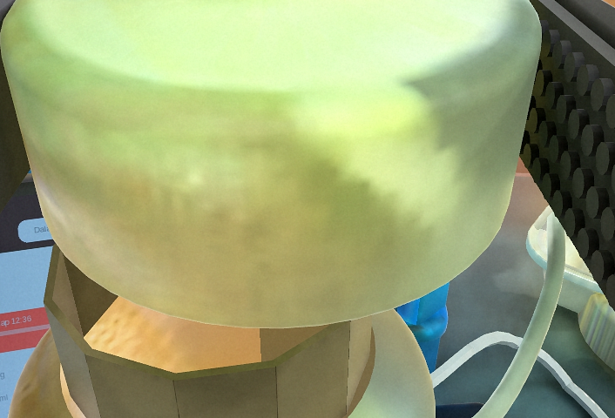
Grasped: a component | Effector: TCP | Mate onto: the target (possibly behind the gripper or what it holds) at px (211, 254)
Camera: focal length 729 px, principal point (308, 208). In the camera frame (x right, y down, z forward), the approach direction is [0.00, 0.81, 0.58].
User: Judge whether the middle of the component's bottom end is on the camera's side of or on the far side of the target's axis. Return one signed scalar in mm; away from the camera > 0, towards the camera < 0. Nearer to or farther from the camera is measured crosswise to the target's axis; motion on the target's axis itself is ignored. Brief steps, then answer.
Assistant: Lower end at (277, 170), target at (211, 254)
Gap along the axis ≈ 25.9 mm
Pushed straight on, it lands at (281, 303)
Its miss has a component of 54.2 px towards the camera
Scale that way ≈ 3.84 px/mm
Offset = 54.2 / 3.84 = 14.1 mm
Answer: -14.1
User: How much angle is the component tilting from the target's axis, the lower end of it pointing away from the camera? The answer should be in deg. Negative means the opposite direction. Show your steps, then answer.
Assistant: If it were straight, the component would be seen about 57° from end-on
It's seen about 57° from end-on
Its top leans 57 - 57 = 0°
Answer: 0
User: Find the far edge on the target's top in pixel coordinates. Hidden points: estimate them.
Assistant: (211, 168)
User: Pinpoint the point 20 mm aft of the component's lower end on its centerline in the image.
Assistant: (275, 38)
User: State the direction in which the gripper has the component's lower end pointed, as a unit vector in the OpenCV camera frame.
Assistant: [-0.01, 0.81, 0.59]
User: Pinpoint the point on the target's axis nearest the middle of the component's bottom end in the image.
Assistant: (199, 126)
